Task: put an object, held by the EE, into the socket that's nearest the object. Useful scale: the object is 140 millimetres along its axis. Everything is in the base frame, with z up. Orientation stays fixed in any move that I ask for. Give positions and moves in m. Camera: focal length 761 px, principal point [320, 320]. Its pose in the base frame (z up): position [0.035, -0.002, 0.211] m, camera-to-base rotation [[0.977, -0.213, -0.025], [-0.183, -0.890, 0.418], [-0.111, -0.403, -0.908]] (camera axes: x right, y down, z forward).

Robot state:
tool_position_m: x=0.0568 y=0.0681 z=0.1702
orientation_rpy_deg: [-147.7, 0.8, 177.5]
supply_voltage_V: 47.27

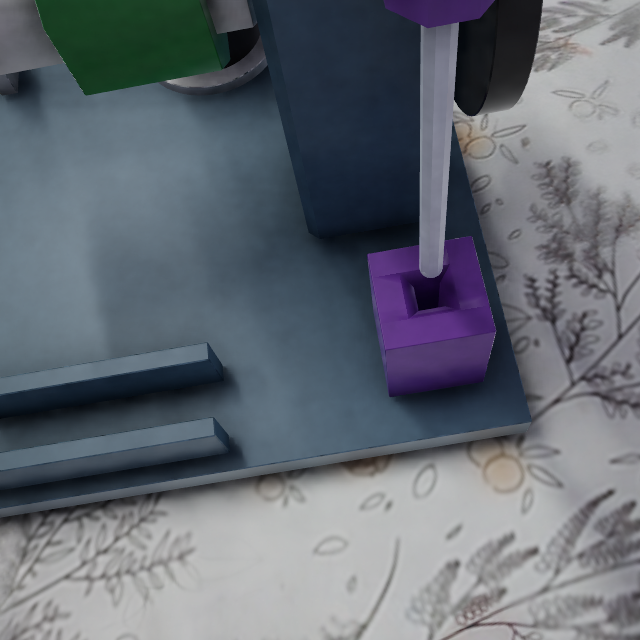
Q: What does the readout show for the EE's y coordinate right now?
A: 0.0681 m
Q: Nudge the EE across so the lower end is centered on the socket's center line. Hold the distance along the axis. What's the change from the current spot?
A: x=-0.0008 y=-0.0027 z=0.0000
